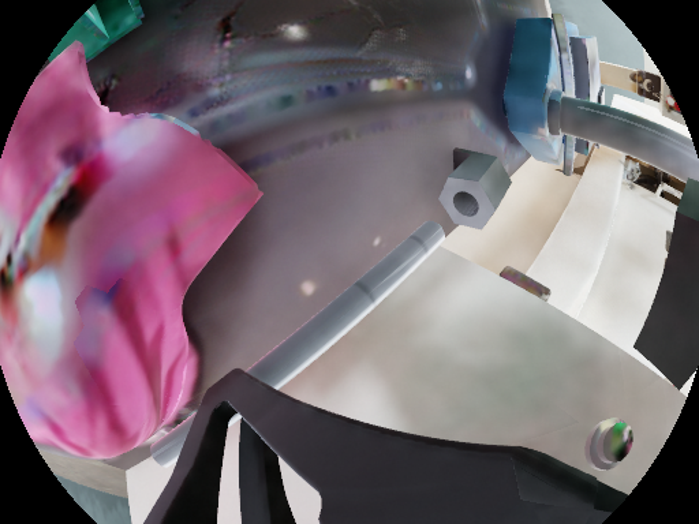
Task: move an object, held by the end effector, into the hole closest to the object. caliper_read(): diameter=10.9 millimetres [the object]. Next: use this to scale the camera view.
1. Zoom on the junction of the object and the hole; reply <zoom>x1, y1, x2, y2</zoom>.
<zoom>350, 160, 510, 320</zoom>
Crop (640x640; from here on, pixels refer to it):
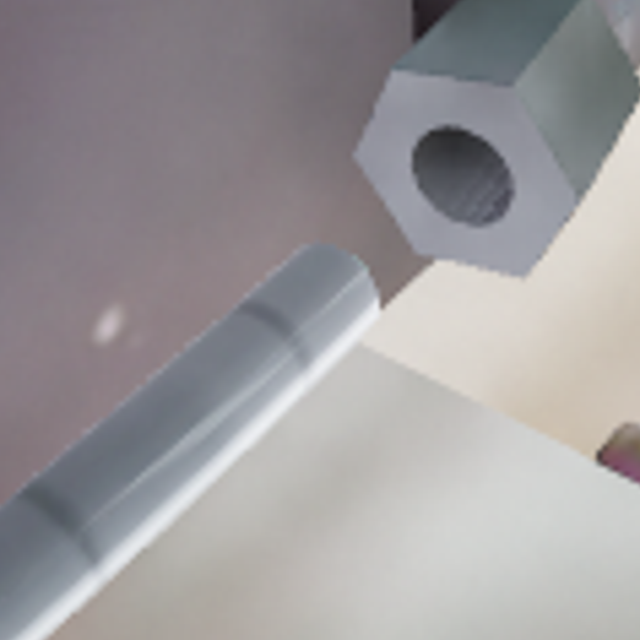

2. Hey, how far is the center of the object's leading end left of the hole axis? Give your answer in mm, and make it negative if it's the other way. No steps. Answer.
3.0

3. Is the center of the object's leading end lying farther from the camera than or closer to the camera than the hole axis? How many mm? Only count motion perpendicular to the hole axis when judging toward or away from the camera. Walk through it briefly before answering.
Leading end at (339, 283), hole at (461, 177)
Gap along the axis ≈ 29.8 mm
Pushed straight in, it lands at (455, 146)
Its miss has a component of 19.3 px closer to the camera
Scale that way ≈ 6.07 px/mm
Offset = 19.3 / 6.07 = 3.2 mm
So: closer, 3.2 mm

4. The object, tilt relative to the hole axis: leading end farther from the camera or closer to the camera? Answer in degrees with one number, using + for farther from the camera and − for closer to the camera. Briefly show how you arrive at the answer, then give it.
If it were straight, the object would be seen about 49° from end-on
It's seen about 50° from end-on
Its back end leans 50 - 49 = 1° farther from the camera, so its leading end points closer to the camera
So: -1

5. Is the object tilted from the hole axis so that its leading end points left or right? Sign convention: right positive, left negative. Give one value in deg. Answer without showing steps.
4

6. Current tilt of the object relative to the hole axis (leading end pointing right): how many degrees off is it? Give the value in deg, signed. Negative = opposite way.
4
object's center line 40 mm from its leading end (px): (65, 532)
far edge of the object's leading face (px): (318, 308)
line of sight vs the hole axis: 40°
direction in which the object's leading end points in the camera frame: [0.73, -0.58, 0.35]
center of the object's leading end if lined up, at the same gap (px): (348, 317)
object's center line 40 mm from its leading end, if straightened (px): (93, 556)
